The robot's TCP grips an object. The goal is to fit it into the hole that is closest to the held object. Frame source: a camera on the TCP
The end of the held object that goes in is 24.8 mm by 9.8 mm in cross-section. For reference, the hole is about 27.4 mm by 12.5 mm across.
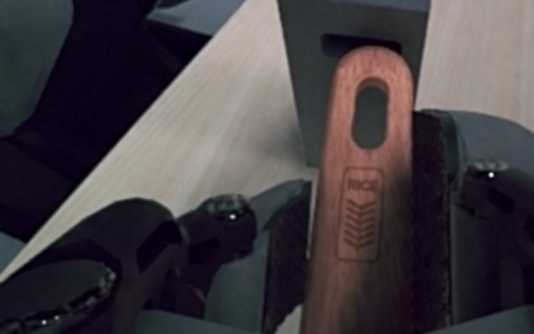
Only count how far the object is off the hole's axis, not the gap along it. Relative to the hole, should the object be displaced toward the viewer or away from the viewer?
Away from the viewer
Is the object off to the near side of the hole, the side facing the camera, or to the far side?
near
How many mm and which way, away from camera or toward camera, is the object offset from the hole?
3.5 mm toward the camera.
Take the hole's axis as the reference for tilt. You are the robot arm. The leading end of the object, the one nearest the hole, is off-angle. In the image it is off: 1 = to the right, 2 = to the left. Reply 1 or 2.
2
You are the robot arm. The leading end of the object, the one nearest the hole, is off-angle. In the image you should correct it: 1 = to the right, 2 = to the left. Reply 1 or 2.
1
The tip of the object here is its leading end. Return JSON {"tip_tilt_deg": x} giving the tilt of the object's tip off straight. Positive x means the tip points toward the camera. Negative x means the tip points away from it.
{"tip_tilt_deg": 17}
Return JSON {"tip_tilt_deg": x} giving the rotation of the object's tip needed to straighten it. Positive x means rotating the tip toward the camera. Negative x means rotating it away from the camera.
{"tip_tilt_deg": -17}
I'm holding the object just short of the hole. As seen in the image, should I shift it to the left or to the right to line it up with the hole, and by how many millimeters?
To the left, 4.5 mm
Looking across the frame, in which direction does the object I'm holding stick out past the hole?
To the right.
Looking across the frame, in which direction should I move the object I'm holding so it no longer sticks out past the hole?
To the left.
